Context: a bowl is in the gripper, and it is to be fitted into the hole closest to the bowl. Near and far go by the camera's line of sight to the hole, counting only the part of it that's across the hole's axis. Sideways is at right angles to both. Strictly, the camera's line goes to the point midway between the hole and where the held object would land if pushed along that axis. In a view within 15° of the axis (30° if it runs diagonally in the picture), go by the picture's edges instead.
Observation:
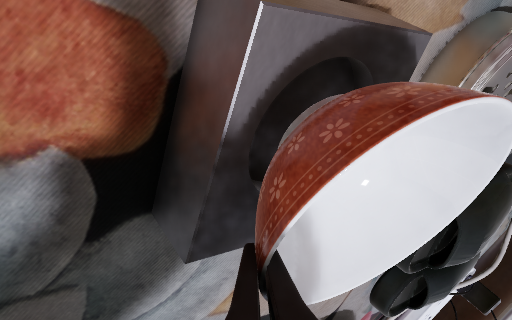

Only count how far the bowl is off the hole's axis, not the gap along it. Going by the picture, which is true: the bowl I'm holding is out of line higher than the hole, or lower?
higher
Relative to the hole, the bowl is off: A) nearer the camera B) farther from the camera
A
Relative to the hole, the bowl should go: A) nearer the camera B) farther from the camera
B
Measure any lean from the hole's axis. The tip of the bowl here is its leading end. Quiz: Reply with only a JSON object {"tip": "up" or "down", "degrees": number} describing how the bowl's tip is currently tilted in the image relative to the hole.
{"tip": "up", "degrees": 10}
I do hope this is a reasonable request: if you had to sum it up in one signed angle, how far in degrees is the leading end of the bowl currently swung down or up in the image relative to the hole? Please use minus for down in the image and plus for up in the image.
+10°
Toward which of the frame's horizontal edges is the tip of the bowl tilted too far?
Toward the top edge
